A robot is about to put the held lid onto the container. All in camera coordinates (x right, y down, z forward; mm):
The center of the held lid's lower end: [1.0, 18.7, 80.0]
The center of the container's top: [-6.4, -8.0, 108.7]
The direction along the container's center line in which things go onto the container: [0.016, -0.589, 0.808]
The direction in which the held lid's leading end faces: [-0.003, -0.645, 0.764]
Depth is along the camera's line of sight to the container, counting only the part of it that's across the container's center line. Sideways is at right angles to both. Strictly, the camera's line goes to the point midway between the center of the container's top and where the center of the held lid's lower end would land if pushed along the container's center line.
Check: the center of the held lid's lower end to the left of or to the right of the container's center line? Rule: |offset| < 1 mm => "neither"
Right
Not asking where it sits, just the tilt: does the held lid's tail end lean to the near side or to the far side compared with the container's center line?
Far side
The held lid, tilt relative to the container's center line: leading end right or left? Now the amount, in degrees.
Left, 1°
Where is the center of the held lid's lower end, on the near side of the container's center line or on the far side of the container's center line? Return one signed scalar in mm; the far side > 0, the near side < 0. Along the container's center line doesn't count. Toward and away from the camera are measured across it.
4.1
